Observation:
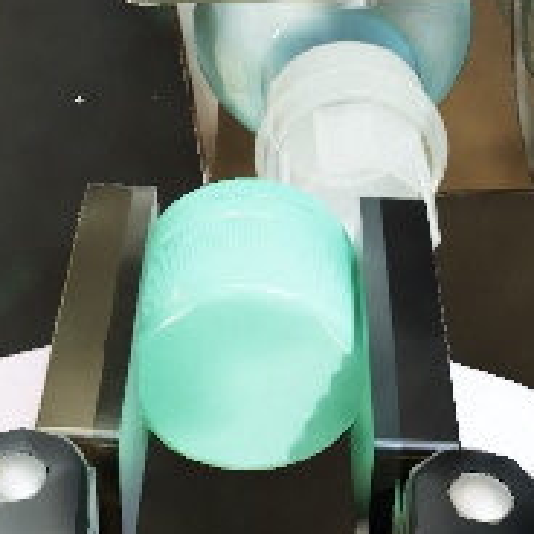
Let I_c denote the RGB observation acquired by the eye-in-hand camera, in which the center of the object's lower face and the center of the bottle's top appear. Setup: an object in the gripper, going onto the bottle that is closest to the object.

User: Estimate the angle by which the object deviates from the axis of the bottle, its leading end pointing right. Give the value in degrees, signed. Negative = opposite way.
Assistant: 0.5
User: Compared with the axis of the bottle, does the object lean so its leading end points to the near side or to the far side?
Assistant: Near side
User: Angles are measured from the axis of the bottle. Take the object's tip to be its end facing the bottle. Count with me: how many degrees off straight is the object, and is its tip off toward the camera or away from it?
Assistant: 3.7 degrees, toward the camera.
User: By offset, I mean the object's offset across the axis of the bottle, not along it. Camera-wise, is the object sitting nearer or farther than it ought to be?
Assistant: nearer
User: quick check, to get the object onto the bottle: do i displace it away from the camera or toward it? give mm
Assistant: away from the camera, 4.4 mm
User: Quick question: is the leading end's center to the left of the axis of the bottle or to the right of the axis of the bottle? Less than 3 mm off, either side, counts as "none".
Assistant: Left
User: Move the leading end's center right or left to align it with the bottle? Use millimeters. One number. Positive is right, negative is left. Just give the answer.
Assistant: 13.7
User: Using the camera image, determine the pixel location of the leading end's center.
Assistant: (249, 269)
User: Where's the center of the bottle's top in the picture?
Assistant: (361, 226)
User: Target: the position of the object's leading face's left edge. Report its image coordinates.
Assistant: (141, 275)
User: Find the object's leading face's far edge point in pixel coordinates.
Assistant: (257, 352)
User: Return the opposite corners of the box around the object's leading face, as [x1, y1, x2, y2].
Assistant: [141, 178, 356, 352]
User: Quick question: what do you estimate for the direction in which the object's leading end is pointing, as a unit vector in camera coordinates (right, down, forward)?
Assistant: [0.01, -0.52, 0.86]
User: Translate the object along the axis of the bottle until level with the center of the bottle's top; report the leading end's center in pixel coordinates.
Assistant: (249, 204)
